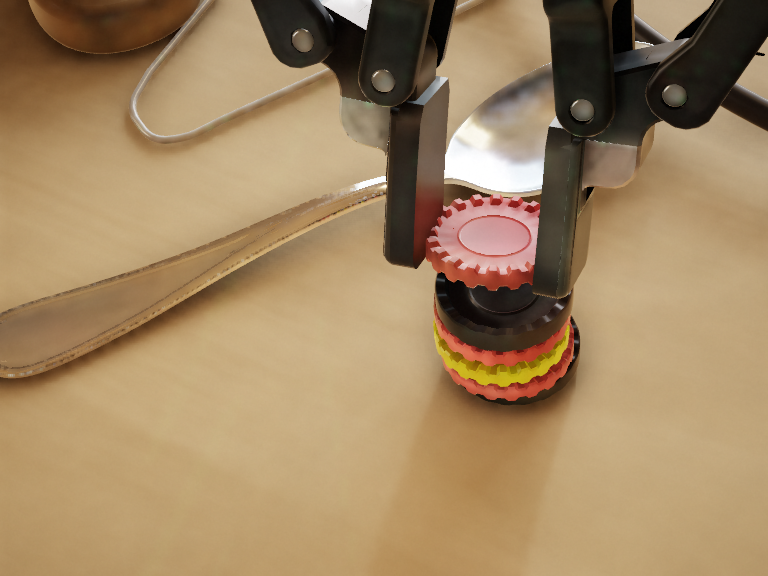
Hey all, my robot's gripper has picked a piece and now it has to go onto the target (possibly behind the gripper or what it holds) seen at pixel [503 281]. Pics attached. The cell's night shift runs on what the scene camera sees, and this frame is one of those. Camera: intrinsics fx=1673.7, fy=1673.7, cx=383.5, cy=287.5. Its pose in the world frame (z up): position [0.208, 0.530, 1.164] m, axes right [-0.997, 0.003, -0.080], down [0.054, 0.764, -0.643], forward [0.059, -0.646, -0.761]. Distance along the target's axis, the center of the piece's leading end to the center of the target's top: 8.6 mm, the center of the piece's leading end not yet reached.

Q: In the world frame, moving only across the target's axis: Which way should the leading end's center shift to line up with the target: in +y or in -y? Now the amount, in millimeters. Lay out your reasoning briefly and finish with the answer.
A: Move right ≈ 1.9 mm, along [-1.00, 0.02, 0.00]
Move away from the camera ≈ -2.1 mm, along [-0.02, -1.00, 0.00]
y: 1.9 × 0.02 + -2.1 × -1.0 = 2.1 mm
Final answer: +y, 2.1 mm

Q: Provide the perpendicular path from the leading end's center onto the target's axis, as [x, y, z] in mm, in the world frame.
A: [-1.9, 2.1, 0.0]

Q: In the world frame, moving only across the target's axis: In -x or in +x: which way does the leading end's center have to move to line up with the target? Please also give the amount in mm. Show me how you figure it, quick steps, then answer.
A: Move right ≈ 1.9 mm, along [-1.00, 0.02, 0.00]
Move away from the camera ≈ -2.1 mm, along [-0.02, -1.00, 0.00]
x: 1.9 × -1.0 + -2.1 × -0.02 = -1.9 mm
Final answer: -x, 1.9 mm

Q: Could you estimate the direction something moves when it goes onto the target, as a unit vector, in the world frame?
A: [0.00, 0.00, -1.00]

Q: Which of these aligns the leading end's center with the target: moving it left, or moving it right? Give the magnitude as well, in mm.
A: right, 1.9 mm

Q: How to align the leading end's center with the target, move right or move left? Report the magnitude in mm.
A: right, 1.9 mm

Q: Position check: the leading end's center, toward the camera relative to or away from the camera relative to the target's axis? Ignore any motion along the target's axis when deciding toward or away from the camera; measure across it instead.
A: away

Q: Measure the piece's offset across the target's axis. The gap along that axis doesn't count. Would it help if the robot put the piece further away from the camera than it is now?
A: No

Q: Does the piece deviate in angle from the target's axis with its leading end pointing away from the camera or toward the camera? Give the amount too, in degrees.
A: toward, 14°

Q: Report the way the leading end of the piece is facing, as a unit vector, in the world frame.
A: [0.07, 0.24, -0.97]

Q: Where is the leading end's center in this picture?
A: (494, 250)

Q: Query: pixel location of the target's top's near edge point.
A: (506, 336)

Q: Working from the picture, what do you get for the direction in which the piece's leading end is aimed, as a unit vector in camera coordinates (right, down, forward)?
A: [0.01, 0.81, 0.58]

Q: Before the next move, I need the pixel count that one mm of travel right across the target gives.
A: 4.4

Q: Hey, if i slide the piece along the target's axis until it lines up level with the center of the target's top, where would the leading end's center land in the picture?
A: (495, 275)

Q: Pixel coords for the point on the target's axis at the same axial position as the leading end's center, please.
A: (502, 257)
